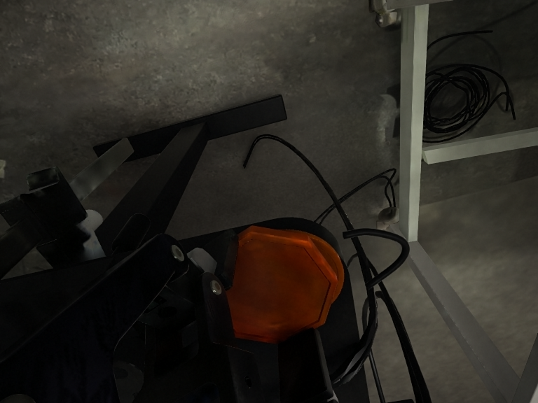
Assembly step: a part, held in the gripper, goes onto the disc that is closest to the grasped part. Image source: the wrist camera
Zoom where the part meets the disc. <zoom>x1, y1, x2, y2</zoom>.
<zoom>140, 110, 390, 360</zoom>
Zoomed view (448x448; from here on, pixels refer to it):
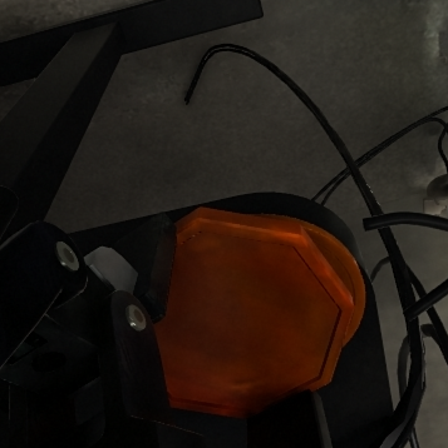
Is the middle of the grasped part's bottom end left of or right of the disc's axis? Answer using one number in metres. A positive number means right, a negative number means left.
-0.0075
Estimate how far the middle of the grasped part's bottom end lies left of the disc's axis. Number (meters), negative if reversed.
+0.0075
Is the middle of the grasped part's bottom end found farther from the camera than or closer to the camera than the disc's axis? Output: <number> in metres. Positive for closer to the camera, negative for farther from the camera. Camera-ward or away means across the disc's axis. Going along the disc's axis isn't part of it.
+0.0080
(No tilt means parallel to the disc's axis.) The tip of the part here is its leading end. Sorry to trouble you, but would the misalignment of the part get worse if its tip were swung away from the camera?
Yes
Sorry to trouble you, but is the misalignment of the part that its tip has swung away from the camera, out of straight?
Yes
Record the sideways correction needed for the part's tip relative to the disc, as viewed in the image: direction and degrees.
Left, 3°
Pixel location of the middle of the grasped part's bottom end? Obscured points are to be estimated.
(229, 312)
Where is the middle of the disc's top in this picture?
(255, 309)
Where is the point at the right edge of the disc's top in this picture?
(366, 303)
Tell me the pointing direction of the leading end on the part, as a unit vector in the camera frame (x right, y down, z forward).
[0.03, -0.39, 0.92]
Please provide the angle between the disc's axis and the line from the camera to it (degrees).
45°
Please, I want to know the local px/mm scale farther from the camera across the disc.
2.4
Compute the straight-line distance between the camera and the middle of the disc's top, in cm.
16.7 cm
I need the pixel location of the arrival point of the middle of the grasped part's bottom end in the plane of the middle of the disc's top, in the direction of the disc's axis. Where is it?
(228, 291)
